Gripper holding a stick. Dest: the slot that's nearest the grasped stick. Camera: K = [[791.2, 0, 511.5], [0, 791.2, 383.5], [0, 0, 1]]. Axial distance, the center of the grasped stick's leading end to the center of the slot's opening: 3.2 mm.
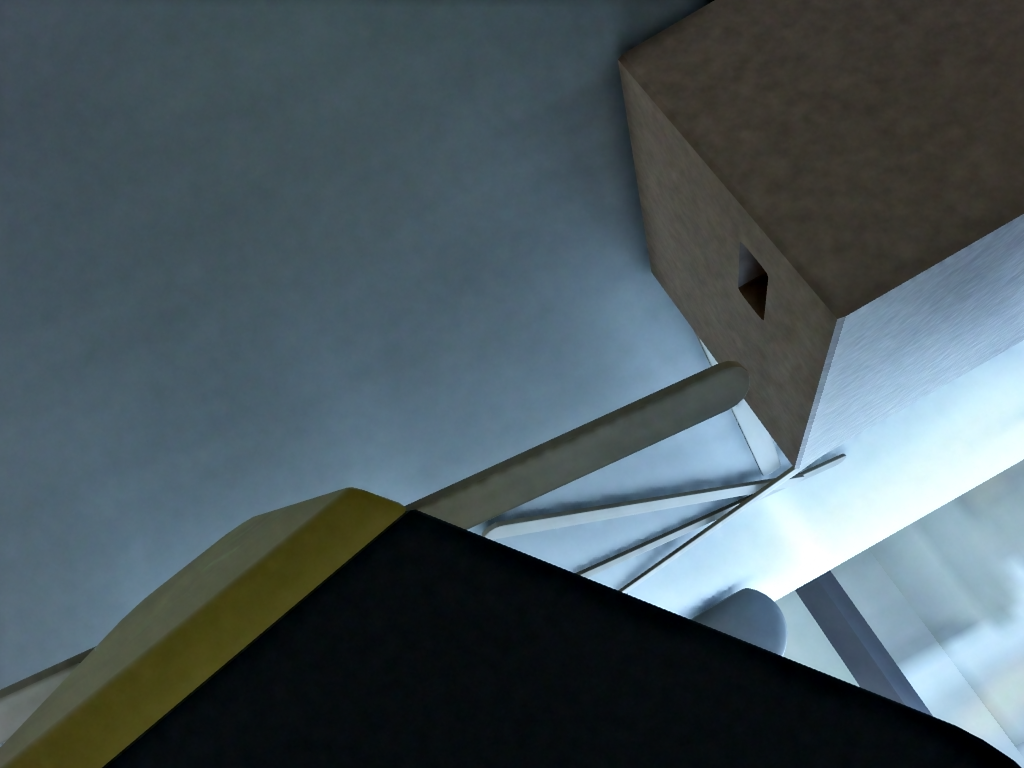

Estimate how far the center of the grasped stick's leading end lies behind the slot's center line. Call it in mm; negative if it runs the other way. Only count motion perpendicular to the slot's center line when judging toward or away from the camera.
8
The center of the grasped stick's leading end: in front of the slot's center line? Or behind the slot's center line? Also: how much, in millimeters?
8 mm behind
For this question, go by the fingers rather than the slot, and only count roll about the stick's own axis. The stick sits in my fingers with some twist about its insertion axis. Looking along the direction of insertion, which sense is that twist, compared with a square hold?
Counterclockwise
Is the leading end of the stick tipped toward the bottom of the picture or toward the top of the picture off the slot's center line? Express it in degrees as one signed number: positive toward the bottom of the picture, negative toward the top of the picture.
5
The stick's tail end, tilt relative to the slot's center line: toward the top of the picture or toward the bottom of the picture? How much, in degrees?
5 degrees up
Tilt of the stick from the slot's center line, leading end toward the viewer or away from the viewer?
Away
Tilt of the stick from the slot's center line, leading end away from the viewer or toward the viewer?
Away
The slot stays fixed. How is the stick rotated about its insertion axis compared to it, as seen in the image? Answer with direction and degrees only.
counterclockwise 22 degrees
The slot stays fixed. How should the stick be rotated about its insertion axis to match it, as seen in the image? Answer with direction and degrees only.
clockwise 22 degrees
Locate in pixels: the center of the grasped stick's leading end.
[747, 375]
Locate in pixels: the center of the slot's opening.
[752, 282]
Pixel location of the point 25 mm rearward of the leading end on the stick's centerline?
[540, 470]
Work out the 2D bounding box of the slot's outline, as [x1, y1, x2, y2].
[738, 239, 768, 322]
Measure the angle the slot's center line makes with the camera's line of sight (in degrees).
73
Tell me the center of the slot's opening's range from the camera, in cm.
8.3 cm
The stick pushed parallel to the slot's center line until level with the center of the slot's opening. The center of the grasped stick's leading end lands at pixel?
[773, 361]
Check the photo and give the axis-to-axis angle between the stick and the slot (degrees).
7
